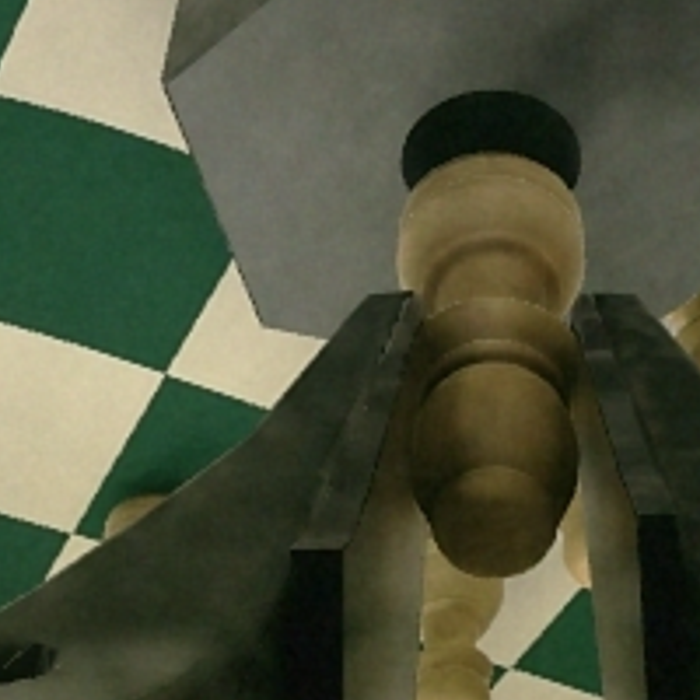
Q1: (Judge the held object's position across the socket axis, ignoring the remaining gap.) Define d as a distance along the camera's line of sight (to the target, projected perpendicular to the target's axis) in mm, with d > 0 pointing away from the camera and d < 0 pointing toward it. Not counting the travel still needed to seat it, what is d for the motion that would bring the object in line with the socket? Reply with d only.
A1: 1.7
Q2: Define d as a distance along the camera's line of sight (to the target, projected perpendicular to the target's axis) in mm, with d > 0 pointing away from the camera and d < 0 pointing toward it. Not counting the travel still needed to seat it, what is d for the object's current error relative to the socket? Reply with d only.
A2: -1.7
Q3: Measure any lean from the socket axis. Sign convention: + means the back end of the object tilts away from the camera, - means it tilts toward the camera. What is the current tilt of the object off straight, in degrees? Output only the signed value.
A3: -10
